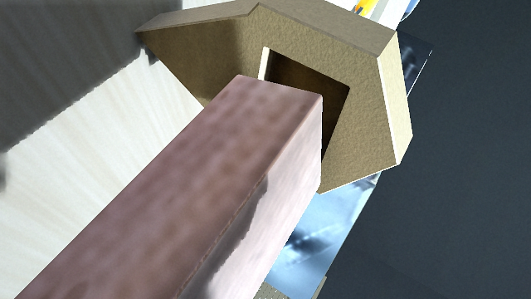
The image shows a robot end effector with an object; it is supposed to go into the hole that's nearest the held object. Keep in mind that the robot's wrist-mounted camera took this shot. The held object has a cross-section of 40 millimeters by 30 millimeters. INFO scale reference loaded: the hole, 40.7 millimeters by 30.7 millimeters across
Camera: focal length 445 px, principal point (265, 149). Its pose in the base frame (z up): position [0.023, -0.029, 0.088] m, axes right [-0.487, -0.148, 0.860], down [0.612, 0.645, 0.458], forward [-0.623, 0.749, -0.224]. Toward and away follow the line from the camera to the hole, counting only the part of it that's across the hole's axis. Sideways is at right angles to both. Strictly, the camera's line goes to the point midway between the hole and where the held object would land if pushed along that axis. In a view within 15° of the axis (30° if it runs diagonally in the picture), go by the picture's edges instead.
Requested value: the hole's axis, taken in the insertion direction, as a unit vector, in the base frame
[-1.00, 0.00, 0.00]

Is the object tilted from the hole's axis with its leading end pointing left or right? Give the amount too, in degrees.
left, 1 degree

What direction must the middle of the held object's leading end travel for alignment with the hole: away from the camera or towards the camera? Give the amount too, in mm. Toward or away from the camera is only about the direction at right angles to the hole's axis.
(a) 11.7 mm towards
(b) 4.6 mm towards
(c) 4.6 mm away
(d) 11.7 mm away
b

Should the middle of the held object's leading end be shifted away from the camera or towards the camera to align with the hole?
towards

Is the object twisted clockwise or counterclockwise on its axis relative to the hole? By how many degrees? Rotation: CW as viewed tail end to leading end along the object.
counterclockwise, 14 degrees

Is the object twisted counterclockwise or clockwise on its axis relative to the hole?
counterclockwise

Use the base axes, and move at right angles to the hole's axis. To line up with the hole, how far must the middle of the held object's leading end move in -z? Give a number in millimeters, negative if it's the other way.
-0.5

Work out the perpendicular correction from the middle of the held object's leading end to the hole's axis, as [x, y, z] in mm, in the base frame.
[0.0, -4.6, 0.5]

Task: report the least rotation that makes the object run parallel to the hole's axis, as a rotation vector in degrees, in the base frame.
[0, 1, 0]

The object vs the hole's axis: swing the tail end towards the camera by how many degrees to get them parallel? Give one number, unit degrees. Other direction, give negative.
-1

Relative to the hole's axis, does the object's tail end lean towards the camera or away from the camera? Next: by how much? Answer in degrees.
towards, 1 degree
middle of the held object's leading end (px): (281, 130)
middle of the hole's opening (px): (293, 112)
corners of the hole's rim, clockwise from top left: (263, 45), (350, 87), (318, 169), (248, 132)
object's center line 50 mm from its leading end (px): (199, 239)
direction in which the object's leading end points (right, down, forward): [0.47, -0.62, 0.63]
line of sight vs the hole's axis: 46 degrees
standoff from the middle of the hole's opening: 5.9 mm
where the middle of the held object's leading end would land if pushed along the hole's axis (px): (289, 121)
